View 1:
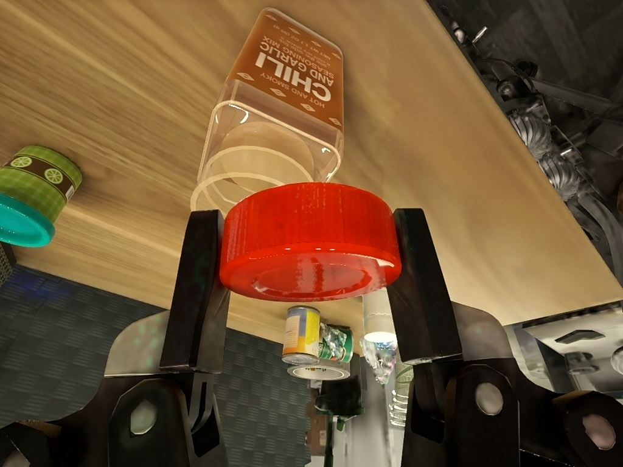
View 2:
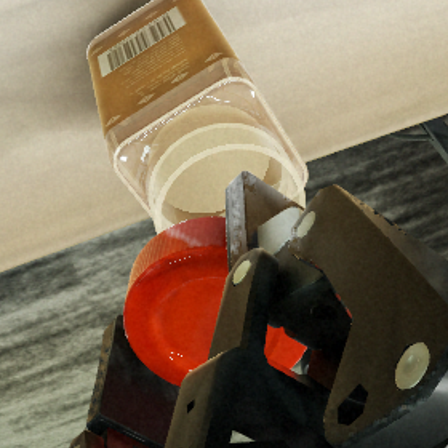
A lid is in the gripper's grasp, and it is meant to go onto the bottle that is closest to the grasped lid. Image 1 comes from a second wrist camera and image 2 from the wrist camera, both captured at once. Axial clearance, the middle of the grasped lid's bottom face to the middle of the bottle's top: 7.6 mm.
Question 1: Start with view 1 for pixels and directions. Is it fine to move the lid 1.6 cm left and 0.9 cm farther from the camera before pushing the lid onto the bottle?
Not yet. Tilt the lid's back end 8° left and 11° closer to the camera, pivoting on its leading end. Then make that move, and push it straight on.

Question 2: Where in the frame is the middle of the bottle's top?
(254, 220)

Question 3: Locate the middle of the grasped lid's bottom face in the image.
(309, 230)

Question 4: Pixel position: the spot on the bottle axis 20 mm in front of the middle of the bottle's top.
(240, 279)

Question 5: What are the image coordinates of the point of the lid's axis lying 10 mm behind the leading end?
(311, 266)

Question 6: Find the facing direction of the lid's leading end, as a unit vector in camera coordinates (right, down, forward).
[-0.05, -0.90, 0.43]

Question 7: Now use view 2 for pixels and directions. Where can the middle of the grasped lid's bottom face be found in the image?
(219, 291)

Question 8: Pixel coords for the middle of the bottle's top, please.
(231, 211)

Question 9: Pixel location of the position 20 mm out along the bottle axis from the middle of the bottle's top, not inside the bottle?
(250, 259)

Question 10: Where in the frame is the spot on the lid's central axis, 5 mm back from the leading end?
(219, 303)

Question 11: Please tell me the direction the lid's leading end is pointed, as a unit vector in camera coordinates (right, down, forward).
[0.06, -0.57, 0.82]

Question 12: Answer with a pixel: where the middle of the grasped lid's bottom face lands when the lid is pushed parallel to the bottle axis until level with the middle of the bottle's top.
(213, 273)

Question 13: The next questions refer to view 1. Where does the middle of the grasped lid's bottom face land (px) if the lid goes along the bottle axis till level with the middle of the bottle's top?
(311, 209)
